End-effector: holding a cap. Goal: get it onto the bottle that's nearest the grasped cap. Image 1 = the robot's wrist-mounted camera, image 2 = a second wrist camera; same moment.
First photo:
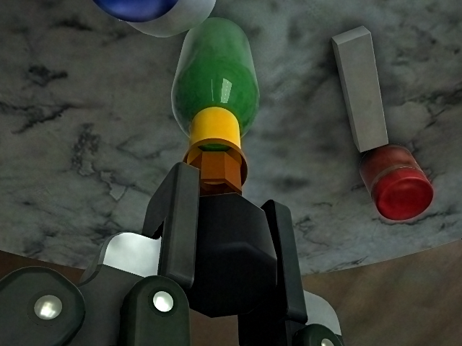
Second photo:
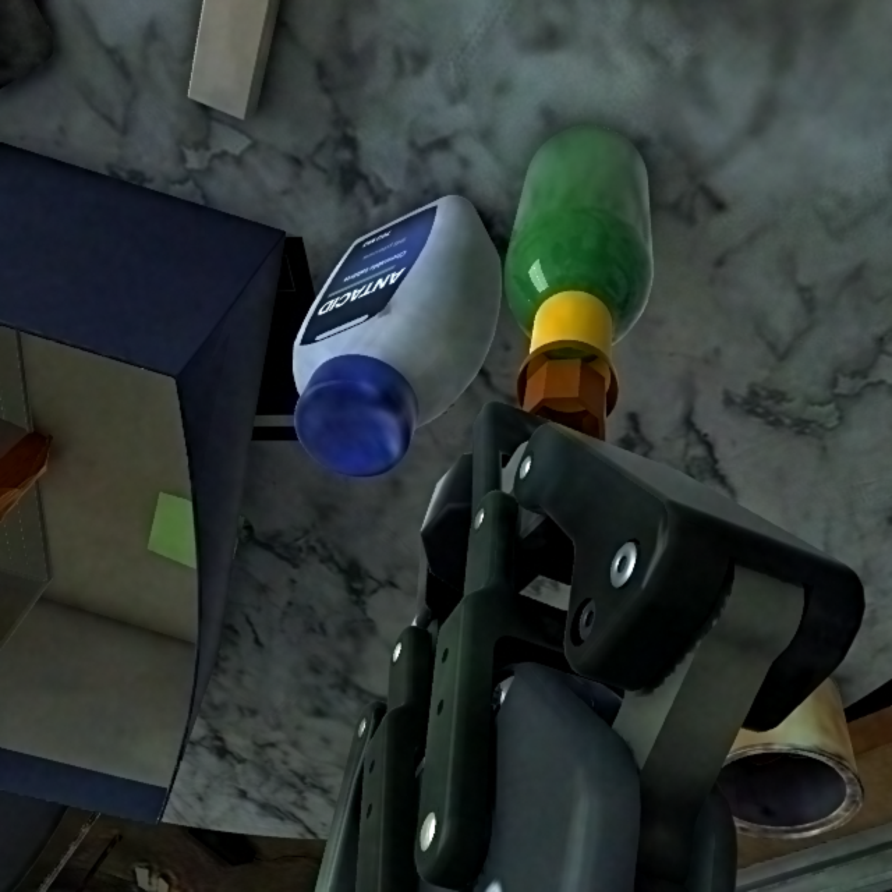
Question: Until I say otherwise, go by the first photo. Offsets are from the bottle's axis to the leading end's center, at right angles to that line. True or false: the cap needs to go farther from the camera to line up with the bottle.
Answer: True
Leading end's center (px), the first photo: [220, 226]
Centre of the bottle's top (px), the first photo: [213, 201]
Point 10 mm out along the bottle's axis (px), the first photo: [213, 219]
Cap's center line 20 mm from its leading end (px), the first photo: [226, 281]
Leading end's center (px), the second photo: [496, 495]
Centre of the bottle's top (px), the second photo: [563, 431]
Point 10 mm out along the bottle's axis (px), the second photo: [561, 455]
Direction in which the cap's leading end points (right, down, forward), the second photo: [0.19, -0.53, 0.83]
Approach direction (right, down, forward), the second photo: [0.16, -0.59, 0.79]
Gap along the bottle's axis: 28.2 mm
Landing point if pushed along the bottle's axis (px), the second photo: [508, 424]
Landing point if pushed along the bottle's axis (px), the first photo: [220, 170]
